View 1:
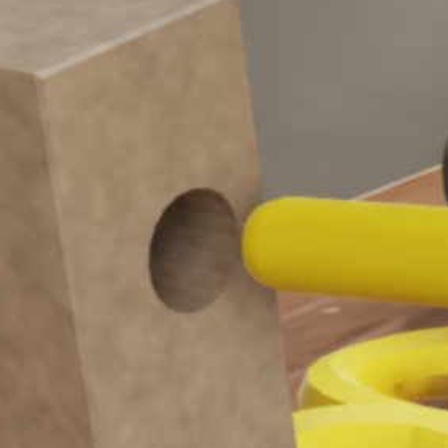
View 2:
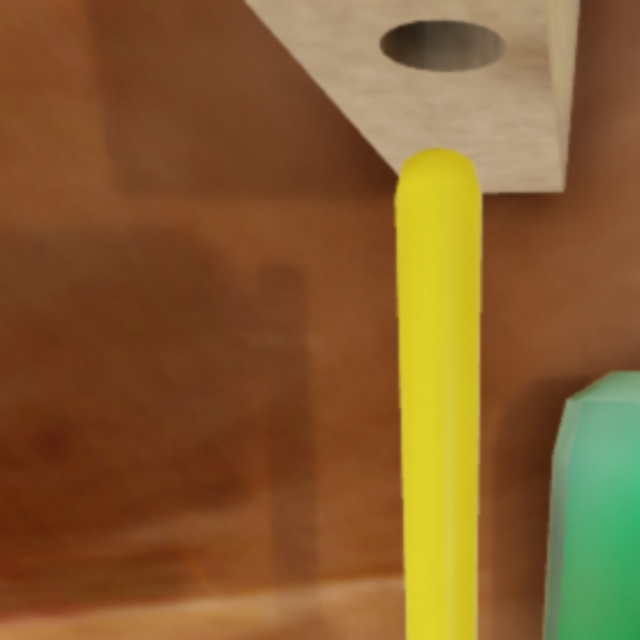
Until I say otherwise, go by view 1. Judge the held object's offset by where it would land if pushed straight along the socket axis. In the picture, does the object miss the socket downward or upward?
It misses upward in the picture.
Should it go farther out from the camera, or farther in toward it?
Farther out from the camera, 1 mm.
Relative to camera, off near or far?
Near
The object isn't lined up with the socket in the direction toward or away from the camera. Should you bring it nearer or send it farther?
Farther
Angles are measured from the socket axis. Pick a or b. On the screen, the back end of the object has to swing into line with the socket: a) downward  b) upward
a
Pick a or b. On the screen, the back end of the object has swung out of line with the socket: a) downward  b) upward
b
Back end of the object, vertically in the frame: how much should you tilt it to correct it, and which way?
5°, down
